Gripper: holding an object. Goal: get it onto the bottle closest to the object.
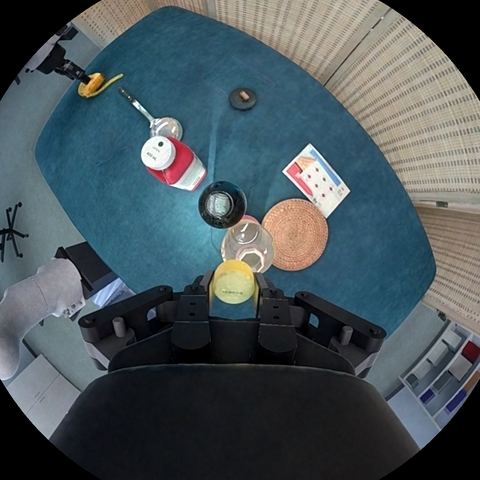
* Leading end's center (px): (234, 276)
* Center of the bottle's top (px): (251, 263)
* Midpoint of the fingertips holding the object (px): (233, 285)
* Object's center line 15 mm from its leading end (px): (233, 287)
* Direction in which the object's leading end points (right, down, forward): [-0.01, -0.36, 0.93]
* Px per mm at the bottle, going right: 1.0
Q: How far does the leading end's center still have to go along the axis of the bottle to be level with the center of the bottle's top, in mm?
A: Unclear from this far: roughly 21 to 41 mm. A closer look would settle it.
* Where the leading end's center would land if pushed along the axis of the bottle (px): (234, 262)
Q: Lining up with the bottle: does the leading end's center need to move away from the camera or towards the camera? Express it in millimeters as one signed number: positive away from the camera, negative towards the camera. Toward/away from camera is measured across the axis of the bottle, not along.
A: 2
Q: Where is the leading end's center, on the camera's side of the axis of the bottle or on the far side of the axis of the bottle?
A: Camera's side
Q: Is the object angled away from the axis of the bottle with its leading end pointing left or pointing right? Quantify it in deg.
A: Right, 1°
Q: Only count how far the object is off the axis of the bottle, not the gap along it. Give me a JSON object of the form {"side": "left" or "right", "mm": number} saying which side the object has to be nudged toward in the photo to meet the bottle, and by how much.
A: {"side": "right", "mm": 16}
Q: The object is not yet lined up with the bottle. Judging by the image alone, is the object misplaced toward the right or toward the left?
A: Toward the left
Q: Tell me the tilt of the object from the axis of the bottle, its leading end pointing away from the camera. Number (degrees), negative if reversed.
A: -10
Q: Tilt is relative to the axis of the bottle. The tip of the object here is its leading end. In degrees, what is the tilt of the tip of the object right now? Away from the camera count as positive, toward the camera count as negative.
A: -10°
